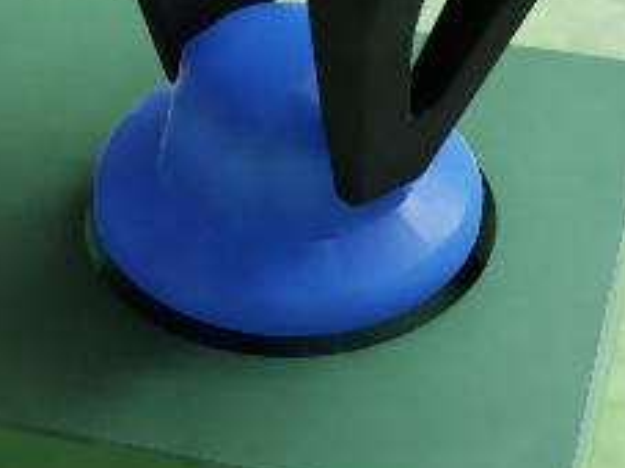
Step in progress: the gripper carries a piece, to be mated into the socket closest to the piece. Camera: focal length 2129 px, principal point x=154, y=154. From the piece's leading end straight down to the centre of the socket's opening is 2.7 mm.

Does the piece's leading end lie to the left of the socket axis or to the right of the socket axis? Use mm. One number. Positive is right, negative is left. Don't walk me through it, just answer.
-0.4
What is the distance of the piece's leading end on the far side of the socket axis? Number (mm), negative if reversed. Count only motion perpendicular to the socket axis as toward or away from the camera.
0.1
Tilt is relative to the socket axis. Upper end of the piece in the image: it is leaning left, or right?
right
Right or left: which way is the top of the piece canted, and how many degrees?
Right, 2 degrees
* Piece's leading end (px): x=286, y=198
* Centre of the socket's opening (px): x=289, y=212
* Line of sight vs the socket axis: 49 degrees
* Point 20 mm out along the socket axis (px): x=288, y=104
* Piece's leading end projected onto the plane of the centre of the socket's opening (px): x=286, y=212
